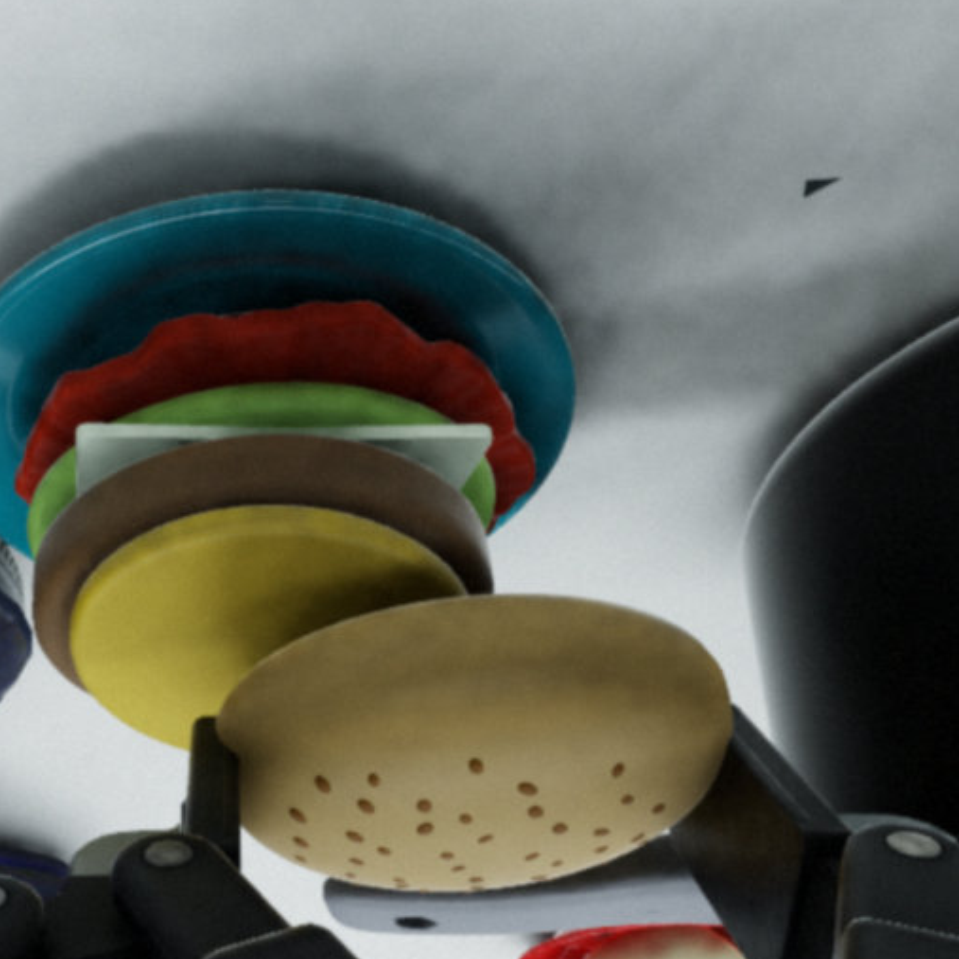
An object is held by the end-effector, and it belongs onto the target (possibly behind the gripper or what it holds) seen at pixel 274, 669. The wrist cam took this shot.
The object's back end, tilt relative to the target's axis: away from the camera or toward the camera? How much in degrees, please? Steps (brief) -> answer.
Leading end at (460, 716)
20 mm back along its center line: (475, 855)
If it were straight, that would be at (477, 855)
The difference has a component of 0.4 px toward the camera
At about 2.51 px/mm, that's 0.4 / 2.51 = 0.2 mm
Its back end leans asin(0.2 / 20) = 1° that way, so its leading end points away from the camera
Final answer: 1° toward

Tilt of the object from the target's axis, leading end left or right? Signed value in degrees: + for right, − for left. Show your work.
Leading end at (460, 716)
20 mm back along its center line: (475, 855)
If it were straight, that would be at (477, 855)
The difference has a component of 2.2 px left
At about 7.85 px/mm, that's 2.2 / 7.85 = 0.3 mm
Its back end leans asin(0.3 / 20) = 1° that way, so its leading end points right
Final answer: 1

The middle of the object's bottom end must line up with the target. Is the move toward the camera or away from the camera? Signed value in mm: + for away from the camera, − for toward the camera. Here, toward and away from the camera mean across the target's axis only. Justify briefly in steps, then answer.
Leading end at (460, 716), target at (274, 669)
Gap along the axis ≈ 12.8 mm
Pushed straight on, it lands at (449, 634)
Its miss has a component of 17.7 px toward the camera
Scale that way ≈ 3.28 px/mm
Offset = 17.7 / 3.28 = 5.4 mm
Final answer: 5.4
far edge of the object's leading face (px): (453, 806)
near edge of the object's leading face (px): (468, 588)
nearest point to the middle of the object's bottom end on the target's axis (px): (278, 748)
